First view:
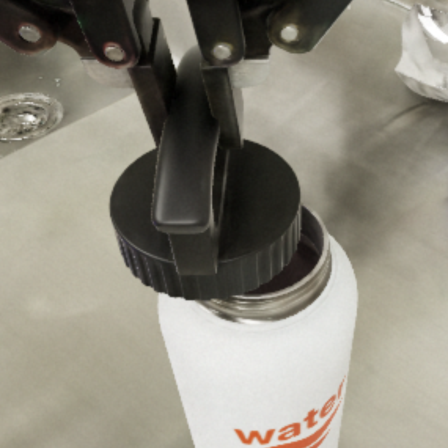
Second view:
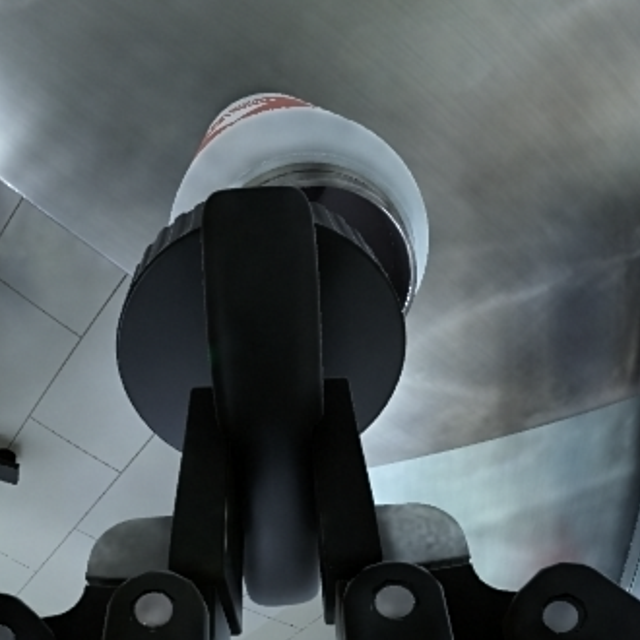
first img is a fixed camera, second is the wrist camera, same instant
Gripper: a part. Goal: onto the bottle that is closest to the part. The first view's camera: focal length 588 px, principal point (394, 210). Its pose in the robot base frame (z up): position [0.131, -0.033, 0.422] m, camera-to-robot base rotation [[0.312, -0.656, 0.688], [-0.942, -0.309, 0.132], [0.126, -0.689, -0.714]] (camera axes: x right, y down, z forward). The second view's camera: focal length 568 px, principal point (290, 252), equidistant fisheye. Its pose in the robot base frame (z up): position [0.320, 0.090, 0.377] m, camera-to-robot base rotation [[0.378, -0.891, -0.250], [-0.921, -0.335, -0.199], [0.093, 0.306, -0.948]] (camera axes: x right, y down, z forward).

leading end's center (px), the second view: (258, 318)
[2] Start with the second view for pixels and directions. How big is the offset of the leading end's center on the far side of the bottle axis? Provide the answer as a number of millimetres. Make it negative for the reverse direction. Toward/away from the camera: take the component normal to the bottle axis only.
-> 1.6
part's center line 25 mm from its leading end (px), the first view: (206, 184)
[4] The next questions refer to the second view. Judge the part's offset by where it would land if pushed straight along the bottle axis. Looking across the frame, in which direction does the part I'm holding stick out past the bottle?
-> To the left.
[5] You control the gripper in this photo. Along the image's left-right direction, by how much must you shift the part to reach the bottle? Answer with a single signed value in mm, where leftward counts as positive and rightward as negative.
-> -17.0 mm
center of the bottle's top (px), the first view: (257, 239)
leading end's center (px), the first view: (213, 229)
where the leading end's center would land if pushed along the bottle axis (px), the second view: (256, 302)
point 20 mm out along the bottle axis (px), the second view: (326, 313)
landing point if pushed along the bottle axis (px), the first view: (216, 247)
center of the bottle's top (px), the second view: (315, 284)
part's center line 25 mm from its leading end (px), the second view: (262, 366)
